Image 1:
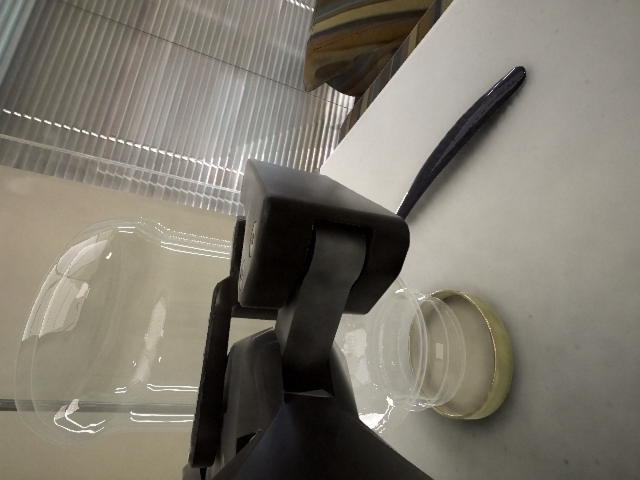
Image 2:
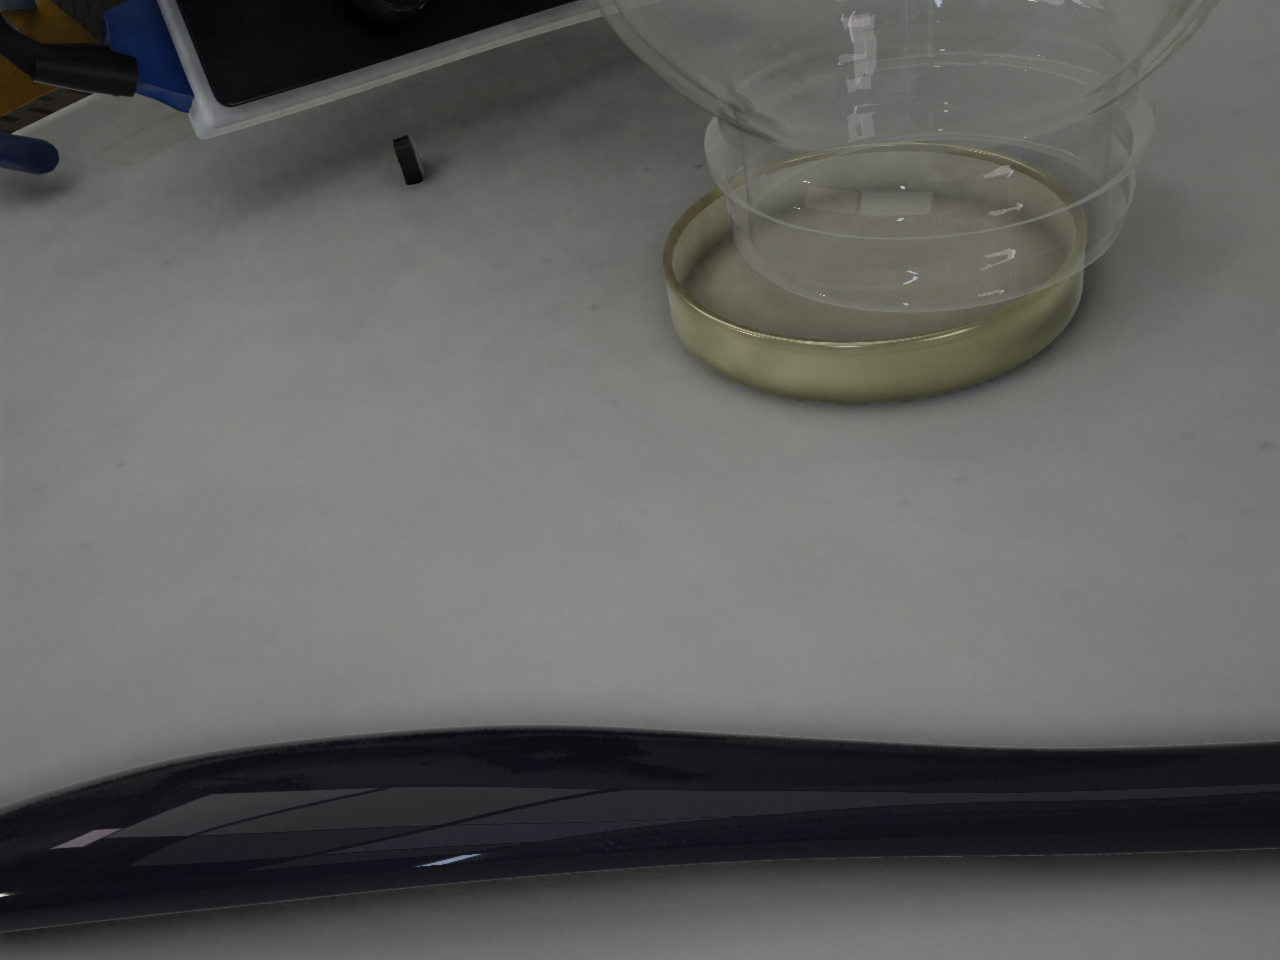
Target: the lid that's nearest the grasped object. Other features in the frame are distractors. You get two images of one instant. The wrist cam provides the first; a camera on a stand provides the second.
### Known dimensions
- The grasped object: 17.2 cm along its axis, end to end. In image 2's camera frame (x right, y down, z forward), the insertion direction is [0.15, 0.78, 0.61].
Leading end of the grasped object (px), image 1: [427, 347]
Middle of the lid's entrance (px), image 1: [444, 349]
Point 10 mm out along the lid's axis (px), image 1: [429, 347]
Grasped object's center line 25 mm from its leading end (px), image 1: [389, 343]
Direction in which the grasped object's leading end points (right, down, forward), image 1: [0.94, 0.19, 0.29]
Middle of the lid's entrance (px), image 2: [867, 230]
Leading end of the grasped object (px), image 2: [923, 215]
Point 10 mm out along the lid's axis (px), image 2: [865, 172]
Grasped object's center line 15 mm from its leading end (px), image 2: [921, 122]
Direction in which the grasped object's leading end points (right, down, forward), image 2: [0.15, 0.78, 0.60]
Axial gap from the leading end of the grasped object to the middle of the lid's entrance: 3.7 mm
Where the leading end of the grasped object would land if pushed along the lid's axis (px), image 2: [923, 237]
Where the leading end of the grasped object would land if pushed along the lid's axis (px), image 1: [432, 348]

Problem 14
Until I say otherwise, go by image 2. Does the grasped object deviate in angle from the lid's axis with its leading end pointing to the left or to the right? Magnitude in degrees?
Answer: Left, 0.1°

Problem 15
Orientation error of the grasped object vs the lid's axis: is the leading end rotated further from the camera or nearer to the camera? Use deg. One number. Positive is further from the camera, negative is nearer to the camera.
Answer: -0.6

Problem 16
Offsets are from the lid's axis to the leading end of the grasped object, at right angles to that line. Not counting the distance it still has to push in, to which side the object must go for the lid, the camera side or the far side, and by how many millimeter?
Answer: To the far side, 3.4 mm.

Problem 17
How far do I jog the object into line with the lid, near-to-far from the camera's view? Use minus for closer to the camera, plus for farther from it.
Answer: +3.4 mm
